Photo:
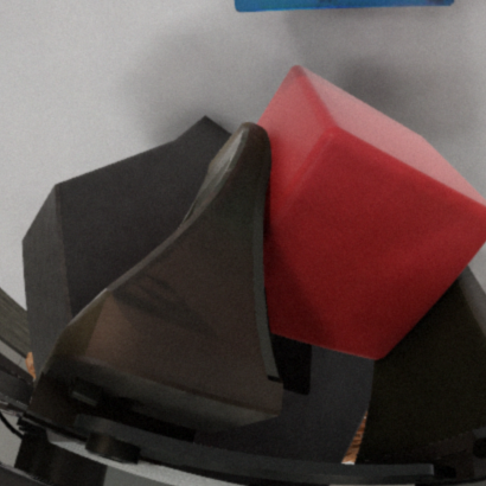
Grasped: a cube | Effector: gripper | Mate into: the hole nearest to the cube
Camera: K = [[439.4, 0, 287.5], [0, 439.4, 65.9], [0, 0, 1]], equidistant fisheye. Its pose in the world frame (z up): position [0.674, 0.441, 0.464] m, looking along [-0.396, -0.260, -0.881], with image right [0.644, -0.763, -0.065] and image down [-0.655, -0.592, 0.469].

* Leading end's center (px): (287, 278)
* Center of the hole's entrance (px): (250, 298)
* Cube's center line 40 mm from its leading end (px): (372, 166)
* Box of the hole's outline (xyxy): [156, 199, 314, 397]
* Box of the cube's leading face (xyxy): [203, 197, 380, 364]
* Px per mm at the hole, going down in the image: 3.2
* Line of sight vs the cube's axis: 59°
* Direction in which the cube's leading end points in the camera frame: [-0.53, 0.84, 0.15]
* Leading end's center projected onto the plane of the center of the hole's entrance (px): (246, 302)
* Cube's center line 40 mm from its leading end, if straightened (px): (399, 206)
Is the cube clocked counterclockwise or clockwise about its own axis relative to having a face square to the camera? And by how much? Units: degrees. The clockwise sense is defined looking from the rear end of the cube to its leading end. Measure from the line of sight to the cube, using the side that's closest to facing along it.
Counterclockwise, 30°
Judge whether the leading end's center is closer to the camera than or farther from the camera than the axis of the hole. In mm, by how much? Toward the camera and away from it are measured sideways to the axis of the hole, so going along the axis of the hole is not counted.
Closer, 2.3 mm
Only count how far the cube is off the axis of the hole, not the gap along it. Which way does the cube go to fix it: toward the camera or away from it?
Away from the camera, 2.3 mm.
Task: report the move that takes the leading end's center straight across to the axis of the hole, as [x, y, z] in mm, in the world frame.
[0.0, -1.2, -2.0]
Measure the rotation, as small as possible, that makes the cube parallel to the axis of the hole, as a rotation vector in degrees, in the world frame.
[0, -17, -8]
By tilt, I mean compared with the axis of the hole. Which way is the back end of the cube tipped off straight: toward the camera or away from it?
The back end is tipped away from the camera.
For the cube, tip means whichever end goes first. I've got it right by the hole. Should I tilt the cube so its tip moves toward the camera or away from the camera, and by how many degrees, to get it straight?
Tip away from the camera, 8°
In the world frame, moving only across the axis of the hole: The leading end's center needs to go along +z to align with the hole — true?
No
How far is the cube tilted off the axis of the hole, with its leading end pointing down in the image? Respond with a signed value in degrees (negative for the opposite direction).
17
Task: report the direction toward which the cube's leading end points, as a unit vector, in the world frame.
[-0.94, -0.13, 0.30]
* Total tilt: 19°
